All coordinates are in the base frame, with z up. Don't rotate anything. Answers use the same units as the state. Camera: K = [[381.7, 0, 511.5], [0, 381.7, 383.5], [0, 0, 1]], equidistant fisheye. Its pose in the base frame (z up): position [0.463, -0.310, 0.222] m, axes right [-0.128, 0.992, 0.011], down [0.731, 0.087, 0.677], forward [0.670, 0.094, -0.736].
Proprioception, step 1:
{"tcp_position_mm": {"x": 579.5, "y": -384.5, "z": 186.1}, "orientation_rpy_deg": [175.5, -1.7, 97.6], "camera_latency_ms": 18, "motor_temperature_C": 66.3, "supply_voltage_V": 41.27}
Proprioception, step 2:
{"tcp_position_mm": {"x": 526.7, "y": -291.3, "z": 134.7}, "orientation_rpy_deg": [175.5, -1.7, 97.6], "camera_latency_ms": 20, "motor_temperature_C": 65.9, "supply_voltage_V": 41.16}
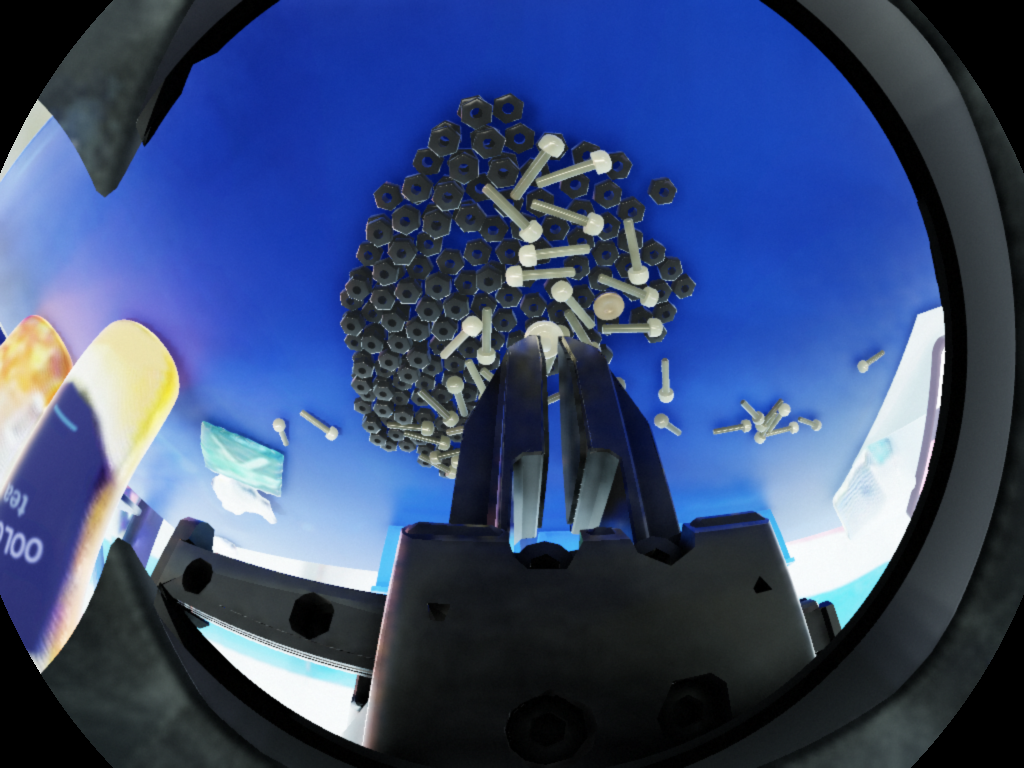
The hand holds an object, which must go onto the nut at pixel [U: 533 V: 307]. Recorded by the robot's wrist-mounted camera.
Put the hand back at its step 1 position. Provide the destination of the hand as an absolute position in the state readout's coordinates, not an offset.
{"x": 579.5, "y": -384.5, "z": 186.1}
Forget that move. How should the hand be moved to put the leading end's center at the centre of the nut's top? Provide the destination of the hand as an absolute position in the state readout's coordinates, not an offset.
{"x": 524.1, "y": -294.0, "z": 122.0}
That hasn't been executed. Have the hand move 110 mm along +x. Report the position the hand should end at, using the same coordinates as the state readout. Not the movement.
{"x": 636.7, "y": -291.3, "z": 134.7}
